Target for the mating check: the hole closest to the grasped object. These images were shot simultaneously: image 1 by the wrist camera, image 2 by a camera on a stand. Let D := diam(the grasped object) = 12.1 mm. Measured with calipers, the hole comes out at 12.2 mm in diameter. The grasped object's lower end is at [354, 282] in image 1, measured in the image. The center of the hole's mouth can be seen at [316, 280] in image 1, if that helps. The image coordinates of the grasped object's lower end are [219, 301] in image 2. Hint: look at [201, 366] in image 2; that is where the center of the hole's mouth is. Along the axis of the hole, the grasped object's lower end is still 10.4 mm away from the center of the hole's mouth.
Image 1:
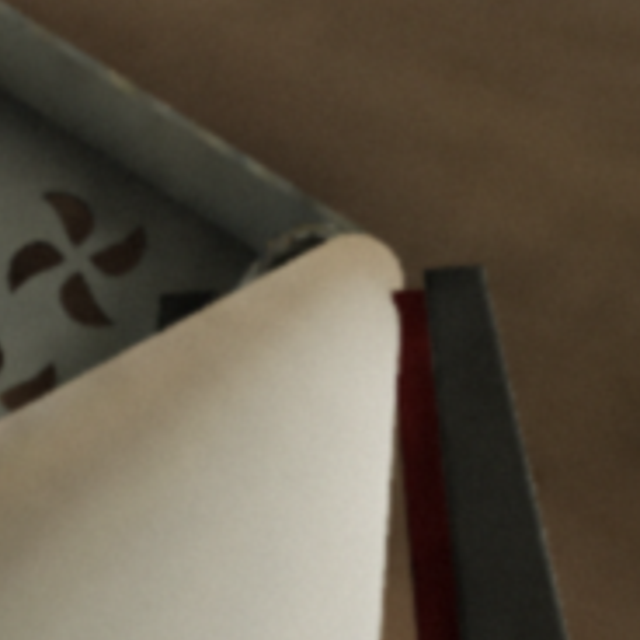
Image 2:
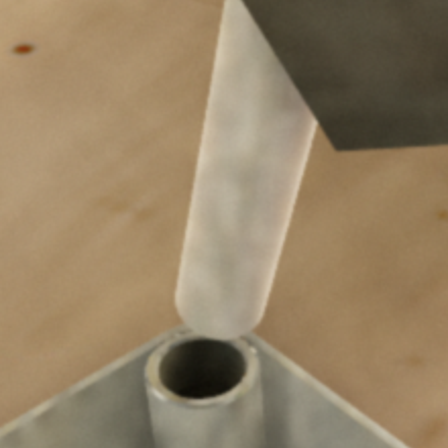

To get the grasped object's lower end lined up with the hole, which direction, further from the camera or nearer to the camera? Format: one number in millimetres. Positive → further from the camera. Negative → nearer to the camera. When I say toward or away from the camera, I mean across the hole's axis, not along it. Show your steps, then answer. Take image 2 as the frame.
Image 2: bottom at [219, 301], hole at [201, 366]
Image 1: bottom at [354, 282], hole at [316, 280]
Let g be the gap along the axis, d the offset away from image 2's camera, and s the offset to the right in image 2
s ≈ 3.4 mm
In image 2 it looks 8.5 mm out along the axis: 0.74 g + 0.68 d - 0.01 s = 8.5
In image 1 it looks 3.0 mm out along the axis: 0.31 g + 0.86 d - 0.4 s = 3.0
Solving: g = 10.3 mm, d = 1.4 mm
=> -1.4
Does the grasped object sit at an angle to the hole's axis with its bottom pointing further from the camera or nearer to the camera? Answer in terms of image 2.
Further
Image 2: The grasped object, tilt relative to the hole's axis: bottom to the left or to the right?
Left
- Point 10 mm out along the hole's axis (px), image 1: [333, 262]
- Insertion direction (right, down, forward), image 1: [-0.10, 0.30, 0.95]
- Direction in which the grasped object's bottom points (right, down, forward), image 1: [0.17, 0.02, 0.98]
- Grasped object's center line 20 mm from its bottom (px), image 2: [237, 221]
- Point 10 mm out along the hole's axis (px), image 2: [195, 312]
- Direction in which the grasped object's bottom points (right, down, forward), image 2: [-0.05, 0.49, 0.87]
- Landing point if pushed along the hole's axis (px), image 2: [225, 358]
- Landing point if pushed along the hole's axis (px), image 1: [335, 300]
